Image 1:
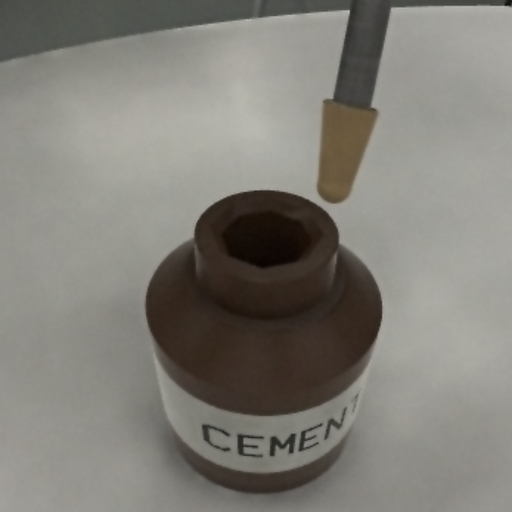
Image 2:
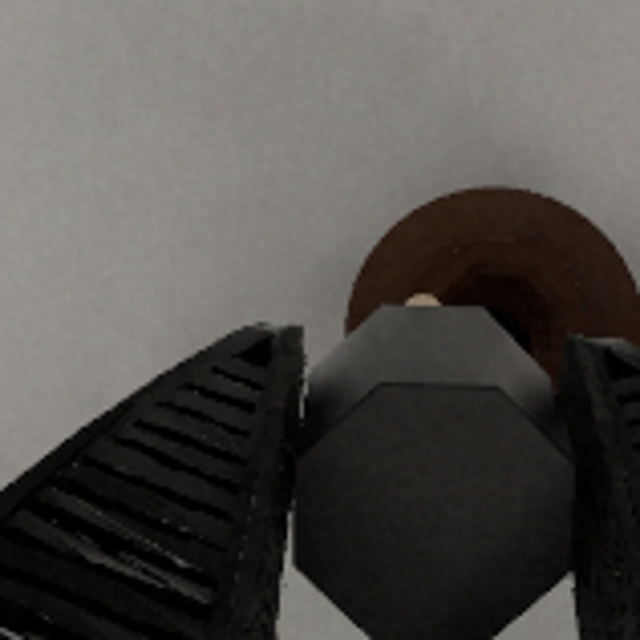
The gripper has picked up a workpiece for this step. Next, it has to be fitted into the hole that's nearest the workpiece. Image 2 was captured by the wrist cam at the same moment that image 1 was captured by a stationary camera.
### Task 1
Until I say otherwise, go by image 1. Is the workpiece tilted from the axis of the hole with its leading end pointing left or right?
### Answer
left

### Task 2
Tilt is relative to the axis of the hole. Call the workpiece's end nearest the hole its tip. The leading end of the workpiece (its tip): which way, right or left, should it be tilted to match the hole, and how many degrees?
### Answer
Right, 6.1°

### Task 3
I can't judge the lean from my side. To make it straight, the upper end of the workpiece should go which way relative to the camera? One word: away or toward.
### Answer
toward

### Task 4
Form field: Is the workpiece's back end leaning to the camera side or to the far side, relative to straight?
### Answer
The back end leans 18.0° to the far side.

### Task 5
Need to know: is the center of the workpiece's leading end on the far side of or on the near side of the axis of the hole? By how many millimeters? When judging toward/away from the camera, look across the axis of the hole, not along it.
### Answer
4.5 mm to the near side

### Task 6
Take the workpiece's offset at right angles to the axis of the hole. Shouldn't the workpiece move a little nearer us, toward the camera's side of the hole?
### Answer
No
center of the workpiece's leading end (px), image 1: [330, 202]
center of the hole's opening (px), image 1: [266, 230]
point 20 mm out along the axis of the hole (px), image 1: [271, 110]
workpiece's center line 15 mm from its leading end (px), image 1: [353, 92]
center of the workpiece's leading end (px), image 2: [422, 309]
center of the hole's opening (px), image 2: [501, 325]
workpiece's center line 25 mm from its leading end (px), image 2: [425, 366]
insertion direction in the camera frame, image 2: [-0.03, 0.19, 0.98]
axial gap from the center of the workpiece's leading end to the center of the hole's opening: 9.3 mm
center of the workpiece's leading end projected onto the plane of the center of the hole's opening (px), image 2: [422, 316]
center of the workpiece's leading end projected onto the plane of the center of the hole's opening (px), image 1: [324, 254]
